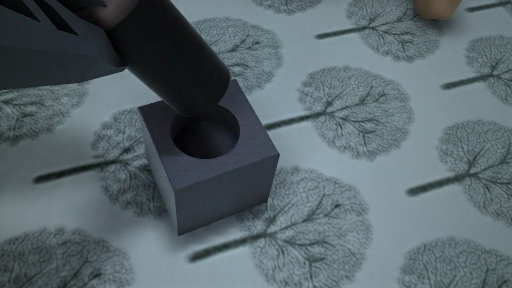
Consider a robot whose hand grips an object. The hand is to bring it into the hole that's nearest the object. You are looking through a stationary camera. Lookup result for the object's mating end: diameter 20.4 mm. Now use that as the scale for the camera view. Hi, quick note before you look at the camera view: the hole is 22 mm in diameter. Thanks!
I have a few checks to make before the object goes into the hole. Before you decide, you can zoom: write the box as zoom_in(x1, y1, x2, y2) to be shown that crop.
zoom_in(80, 0, 350, 270)
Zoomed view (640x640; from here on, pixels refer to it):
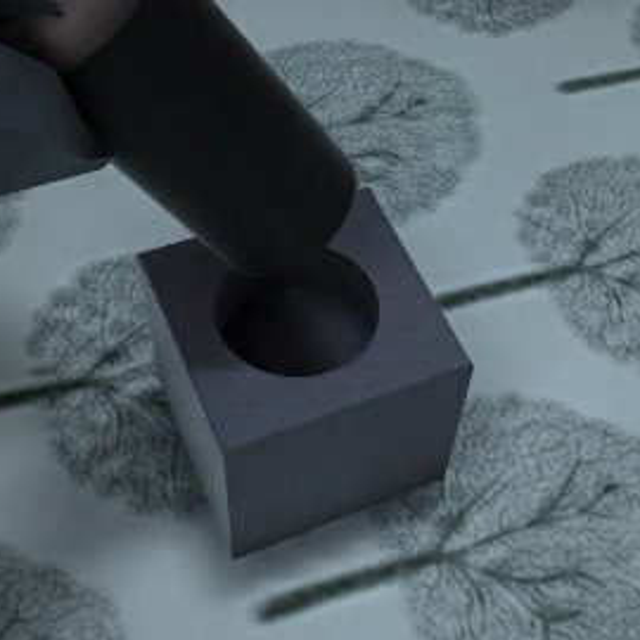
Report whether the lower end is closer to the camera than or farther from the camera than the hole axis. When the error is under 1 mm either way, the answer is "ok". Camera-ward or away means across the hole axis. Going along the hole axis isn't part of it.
Farther
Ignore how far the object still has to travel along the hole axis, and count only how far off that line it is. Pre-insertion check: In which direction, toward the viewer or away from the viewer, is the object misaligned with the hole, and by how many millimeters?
Away from the viewer, 6 mm
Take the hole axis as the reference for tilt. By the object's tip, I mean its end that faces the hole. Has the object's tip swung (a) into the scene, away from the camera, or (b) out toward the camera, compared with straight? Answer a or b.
a
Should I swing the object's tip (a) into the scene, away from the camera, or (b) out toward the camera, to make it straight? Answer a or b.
b
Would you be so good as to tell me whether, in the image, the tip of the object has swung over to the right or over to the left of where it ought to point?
It has swung 33° over to the right.
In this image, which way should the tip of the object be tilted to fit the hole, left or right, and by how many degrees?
Left, 33 degrees
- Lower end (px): (286, 207)
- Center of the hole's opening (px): (297, 307)
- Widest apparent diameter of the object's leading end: 162 px
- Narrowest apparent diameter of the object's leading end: 105 px
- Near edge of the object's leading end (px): (286, 273)
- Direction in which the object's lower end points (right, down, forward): [0.46, 0.45, 0.76]
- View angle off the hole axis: 36°
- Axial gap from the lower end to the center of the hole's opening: 14 mm
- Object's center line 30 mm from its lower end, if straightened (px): (287, 16)
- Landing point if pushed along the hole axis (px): (286, 273)
